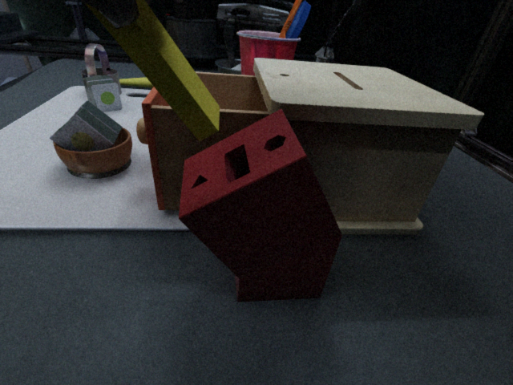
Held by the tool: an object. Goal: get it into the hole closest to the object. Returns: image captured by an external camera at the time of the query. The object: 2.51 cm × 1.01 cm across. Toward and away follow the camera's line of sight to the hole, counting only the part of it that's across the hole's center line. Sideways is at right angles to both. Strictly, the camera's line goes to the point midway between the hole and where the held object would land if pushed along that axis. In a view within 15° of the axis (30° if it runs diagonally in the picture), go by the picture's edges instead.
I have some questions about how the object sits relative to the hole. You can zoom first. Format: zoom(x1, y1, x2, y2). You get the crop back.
zoom(90, 0, 340, 250)
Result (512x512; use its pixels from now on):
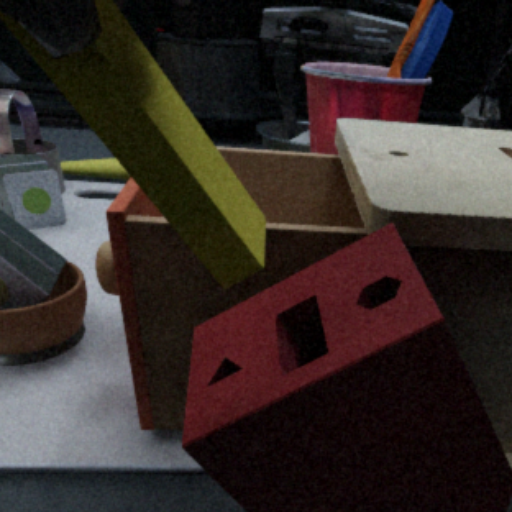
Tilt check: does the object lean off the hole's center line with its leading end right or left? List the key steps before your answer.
Leading end at (248, 253)
30 mm back along its center line: (155, 131)
If it were straight, that would be at (163, 126)
The difference has a component of 9.4 px left
At about 5.23 px/mm, that's 9.4 / 5.23 = 1.8 mm
Its back end leans asin(1.8 / 30) = 3° that way, so its leading end points right
Final answer: right
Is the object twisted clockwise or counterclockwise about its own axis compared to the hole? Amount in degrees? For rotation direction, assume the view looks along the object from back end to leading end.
clockwise, 4°
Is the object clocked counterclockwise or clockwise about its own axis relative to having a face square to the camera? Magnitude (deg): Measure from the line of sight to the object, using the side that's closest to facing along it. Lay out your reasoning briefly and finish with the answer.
Across its leading end, its midline runs from (230, 264) to (266, 243)
Square to the camera, that would run from (230, 267) to (265, 240)
So it's rolled about 18° clockwise
Final answer: clockwise, 18°
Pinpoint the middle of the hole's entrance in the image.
(299, 332)
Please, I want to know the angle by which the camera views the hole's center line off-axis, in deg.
60°
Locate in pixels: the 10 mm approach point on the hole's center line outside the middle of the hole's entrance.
(279, 302)
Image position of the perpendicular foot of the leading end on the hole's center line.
(246, 254)
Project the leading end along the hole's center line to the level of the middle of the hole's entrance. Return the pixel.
(300, 332)
